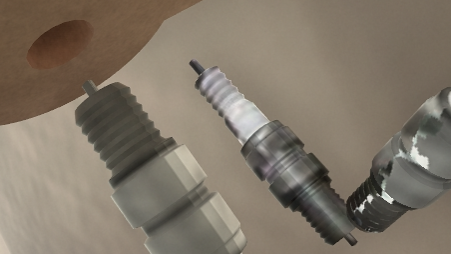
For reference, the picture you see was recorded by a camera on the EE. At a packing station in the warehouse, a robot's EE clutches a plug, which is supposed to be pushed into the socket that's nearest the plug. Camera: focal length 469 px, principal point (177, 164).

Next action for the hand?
Swing the plug's rear end 3 degrees to the left and 9 degrees toward the viewer, pivoting on its leading end. Then guide it straight in.
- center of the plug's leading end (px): (85, 81)
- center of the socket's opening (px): (60, 45)
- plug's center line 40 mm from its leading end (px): (199, 242)
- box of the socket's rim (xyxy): [26, 19, 93, 69]
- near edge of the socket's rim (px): (50, 28)
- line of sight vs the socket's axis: 62 degrees
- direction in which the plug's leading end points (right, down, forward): [-0.58, -0.82, 0.00]
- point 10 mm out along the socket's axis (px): (85, 84)
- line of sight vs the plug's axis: 75 degrees
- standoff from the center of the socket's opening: 9.3 mm
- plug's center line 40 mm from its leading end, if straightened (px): (192, 250)
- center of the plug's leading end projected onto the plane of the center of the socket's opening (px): (62, 45)
